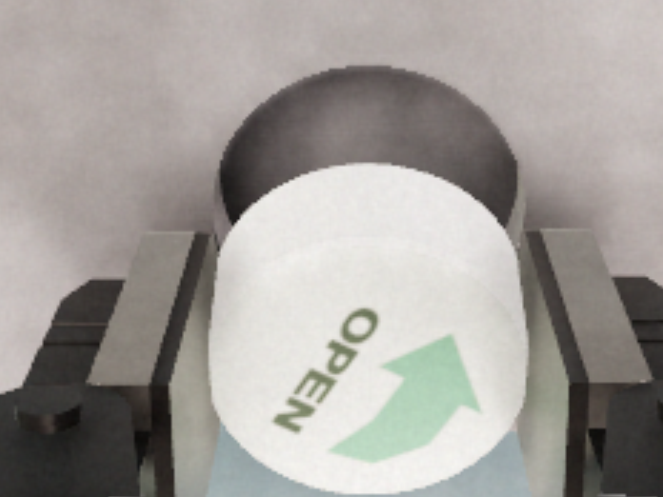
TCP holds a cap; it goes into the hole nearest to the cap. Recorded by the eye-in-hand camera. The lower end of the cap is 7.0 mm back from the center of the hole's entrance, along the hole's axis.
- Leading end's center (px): x=367, y=295
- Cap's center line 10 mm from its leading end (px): x=367, y=354
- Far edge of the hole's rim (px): x=366, y=346
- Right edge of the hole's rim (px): x=524, y=214
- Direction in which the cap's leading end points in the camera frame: [0.02, -0.56, 0.83]
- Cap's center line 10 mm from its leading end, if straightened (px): x=366, y=344
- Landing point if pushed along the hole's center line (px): x=367, y=263

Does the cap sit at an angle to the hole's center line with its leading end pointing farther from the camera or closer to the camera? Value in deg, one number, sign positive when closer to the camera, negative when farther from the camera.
7

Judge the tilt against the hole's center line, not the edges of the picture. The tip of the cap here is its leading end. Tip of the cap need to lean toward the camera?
No

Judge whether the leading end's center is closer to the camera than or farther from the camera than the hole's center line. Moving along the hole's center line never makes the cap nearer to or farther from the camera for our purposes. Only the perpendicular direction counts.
Farther
